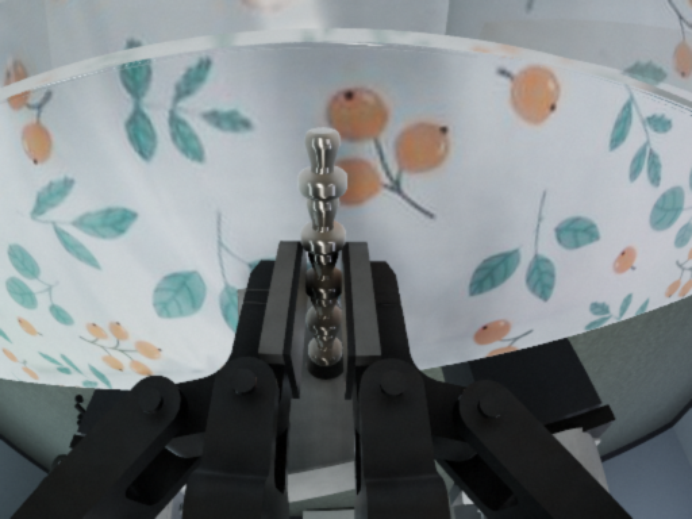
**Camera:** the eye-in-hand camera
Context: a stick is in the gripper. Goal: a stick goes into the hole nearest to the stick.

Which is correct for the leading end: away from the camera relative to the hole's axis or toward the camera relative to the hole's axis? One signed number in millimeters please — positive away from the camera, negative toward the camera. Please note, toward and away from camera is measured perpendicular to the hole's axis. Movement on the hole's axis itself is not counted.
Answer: 2
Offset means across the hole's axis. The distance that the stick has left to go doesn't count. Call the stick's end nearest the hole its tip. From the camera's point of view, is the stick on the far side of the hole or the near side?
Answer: The far side
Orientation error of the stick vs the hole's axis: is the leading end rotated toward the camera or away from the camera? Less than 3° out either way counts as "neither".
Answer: neither
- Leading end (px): (325, 354)
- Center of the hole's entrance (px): (326, 363)
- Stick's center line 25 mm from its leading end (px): (324, 305)
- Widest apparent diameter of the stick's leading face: 33 px
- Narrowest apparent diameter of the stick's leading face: 26 px
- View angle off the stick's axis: 37.8°
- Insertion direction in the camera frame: [-0.02, 0.81, 0.58]
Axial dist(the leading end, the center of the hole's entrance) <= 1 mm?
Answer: No
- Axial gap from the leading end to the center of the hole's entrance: 3 mm
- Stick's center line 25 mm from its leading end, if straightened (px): (324, 304)
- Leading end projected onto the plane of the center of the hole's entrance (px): (325, 360)
